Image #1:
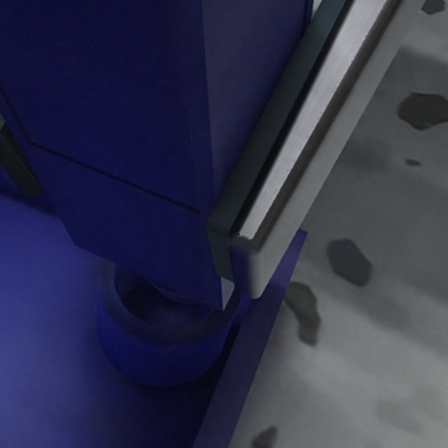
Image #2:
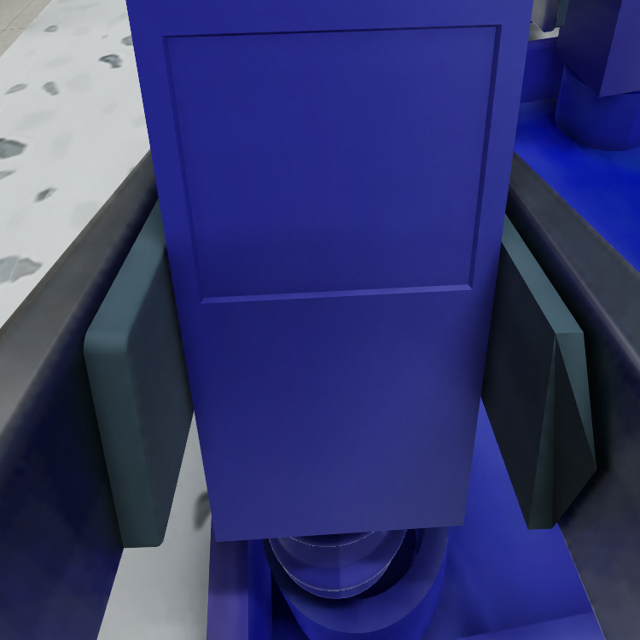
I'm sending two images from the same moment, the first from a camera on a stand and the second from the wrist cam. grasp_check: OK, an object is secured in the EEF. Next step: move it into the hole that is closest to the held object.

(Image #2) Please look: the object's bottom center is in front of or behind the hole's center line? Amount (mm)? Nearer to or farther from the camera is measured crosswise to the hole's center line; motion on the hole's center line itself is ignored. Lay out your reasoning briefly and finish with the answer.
Image #2: bottom at [334, 522], hole at [352, 502]
Image #1: bottom at [192, 259], hole at [170, 276]
Let g be the gap along the axis, d the offset away from image #2's camera, and s the offset to the right in image #2
s ≈ -3.7 mm
In image #2 it looks -2.0 mm out along the axis: 0.3 g + 0.95 d + 0.05 s = -2.0
In image #1 it looks 4.4 mm out along the axis: 0.49 g - 0.86 d + 0.13 s = 4.4
Solving: g = 4.3 mm, d = -3.3 mm
Answer: 3.3 mm in front
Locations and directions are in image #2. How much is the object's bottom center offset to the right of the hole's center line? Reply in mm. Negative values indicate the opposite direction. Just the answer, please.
-3.7
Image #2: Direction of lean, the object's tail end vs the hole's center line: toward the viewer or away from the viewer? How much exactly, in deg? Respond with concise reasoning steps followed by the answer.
If it were straight, the object would be seen about 17° from end-on
It's seen about 28° from end-on
Its tail end leans 28 - 17 = 11° away from the viewer, so its bottom points toward the viewer
Answer: 11° away
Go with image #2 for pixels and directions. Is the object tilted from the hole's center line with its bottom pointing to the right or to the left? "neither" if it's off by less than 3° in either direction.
Left
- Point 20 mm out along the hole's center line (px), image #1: [178, 227]
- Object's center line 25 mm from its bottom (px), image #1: [184, 210]
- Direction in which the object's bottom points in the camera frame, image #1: [0.07, 0.43, 0.90]
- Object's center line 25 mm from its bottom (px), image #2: [332, 418]
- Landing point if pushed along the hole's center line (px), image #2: [336, 531]
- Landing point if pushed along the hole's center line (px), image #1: [190, 269]
